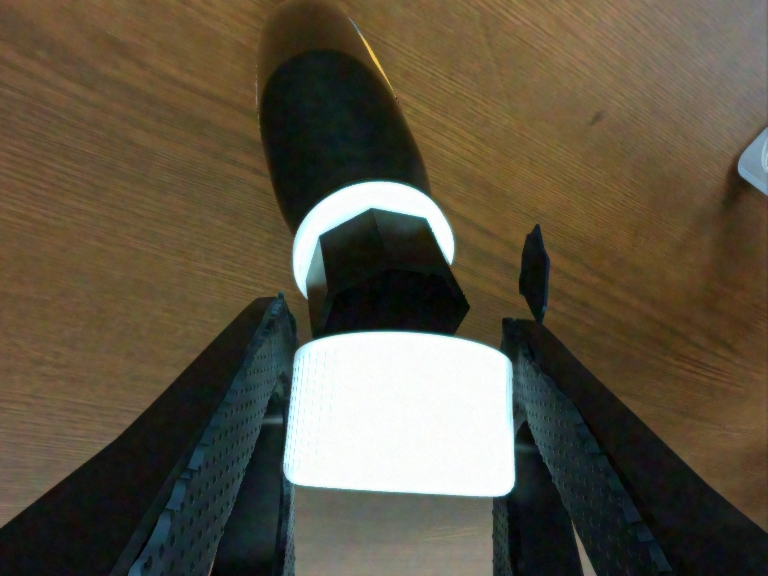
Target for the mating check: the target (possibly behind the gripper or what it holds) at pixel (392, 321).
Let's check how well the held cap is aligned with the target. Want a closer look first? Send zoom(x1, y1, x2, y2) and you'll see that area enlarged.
zoom(210, 120, 620, 530)
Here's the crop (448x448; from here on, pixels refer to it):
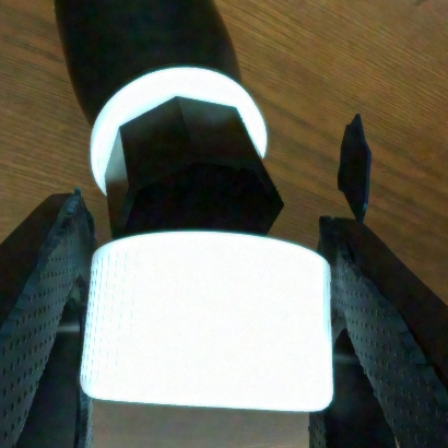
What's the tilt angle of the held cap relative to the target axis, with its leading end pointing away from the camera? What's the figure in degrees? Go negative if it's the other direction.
-21.8
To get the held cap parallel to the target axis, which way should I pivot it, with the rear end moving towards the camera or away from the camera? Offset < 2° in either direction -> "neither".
Towards
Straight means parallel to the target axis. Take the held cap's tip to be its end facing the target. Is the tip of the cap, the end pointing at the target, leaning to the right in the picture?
Yes
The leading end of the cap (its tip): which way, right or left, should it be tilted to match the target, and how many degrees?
Left, 17.9°
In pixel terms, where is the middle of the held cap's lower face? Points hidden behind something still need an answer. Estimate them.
(209, 267)
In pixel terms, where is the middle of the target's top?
(199, 220)
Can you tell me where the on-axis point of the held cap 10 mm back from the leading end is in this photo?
(206, 346)
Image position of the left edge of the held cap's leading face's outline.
(97, 265)
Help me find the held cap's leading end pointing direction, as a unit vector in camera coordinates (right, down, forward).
[0.05, -0.92, 0.40]
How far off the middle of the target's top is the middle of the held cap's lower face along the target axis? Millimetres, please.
9 mm
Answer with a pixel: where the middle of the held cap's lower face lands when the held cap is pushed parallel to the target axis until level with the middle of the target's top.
(196, 221)
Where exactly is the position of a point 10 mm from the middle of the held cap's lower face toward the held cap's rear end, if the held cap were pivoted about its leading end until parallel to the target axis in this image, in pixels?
(228, 333)
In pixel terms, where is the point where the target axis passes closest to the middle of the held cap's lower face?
(212, 267)
